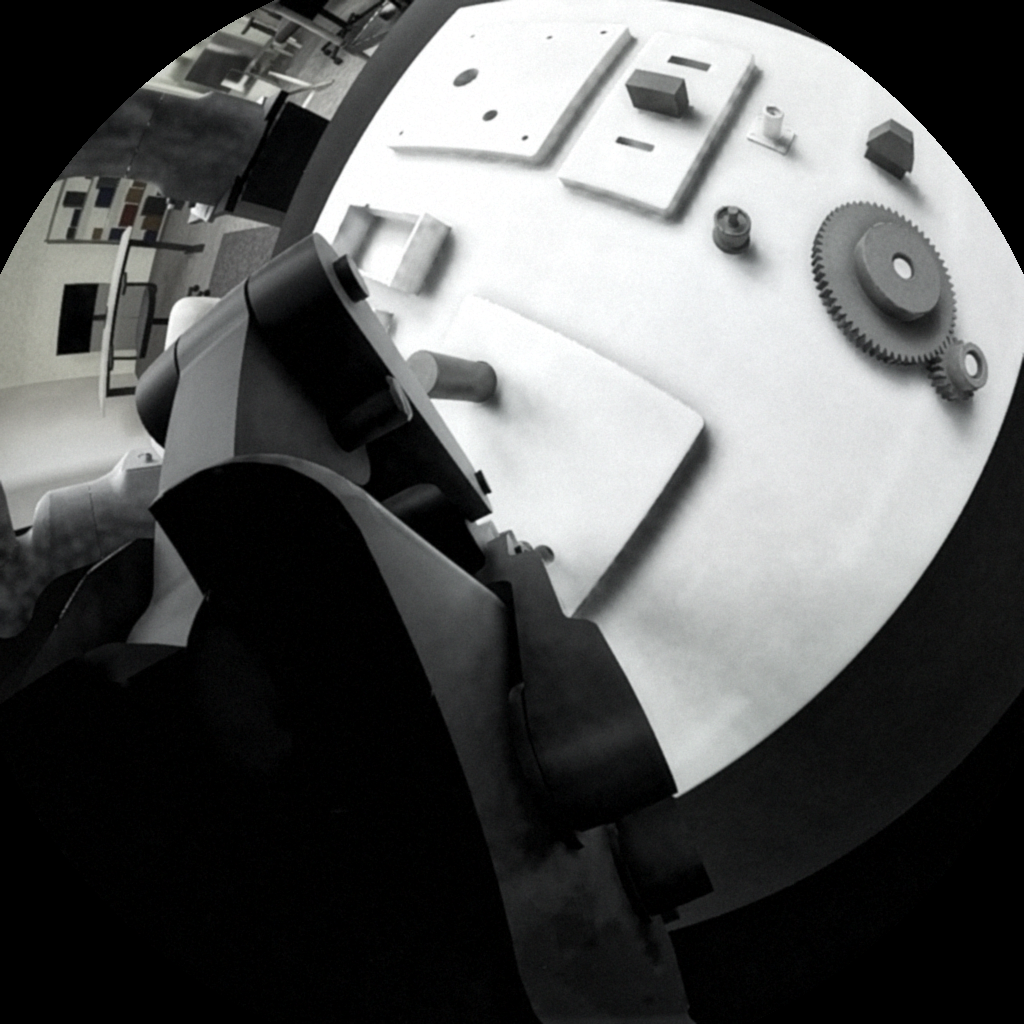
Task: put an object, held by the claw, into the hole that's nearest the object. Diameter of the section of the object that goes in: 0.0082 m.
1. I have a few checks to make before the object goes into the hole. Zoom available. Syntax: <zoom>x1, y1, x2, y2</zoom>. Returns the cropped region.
<zoom>480, 480, 580, 580</zoom>
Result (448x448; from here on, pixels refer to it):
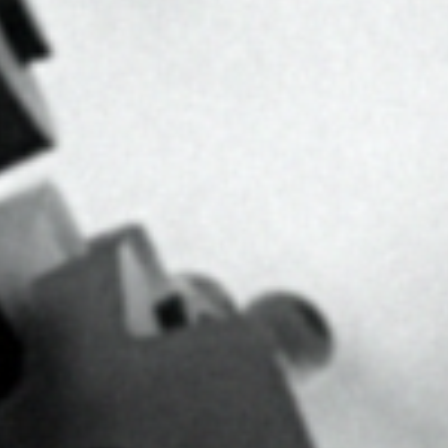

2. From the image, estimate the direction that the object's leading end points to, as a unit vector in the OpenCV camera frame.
[0.30, -0.27, 0.92]

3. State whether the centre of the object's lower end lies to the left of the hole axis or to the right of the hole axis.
Left

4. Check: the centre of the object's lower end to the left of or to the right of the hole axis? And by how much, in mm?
Left, 5.3 mm

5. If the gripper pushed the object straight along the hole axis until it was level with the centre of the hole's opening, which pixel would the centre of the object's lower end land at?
(228, 292)

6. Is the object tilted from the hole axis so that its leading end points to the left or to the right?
Left

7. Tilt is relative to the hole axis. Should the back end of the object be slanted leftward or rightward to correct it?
It should be slanted leftward.

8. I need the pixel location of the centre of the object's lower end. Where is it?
(194, 314)

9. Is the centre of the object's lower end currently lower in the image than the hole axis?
No

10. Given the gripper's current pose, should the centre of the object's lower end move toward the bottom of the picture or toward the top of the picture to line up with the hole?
Down

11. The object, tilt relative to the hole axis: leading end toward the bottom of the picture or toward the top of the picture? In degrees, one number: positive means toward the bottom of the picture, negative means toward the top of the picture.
-3

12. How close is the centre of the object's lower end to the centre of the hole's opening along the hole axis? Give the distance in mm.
6.8 mm

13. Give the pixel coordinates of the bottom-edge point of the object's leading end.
(194, 360)
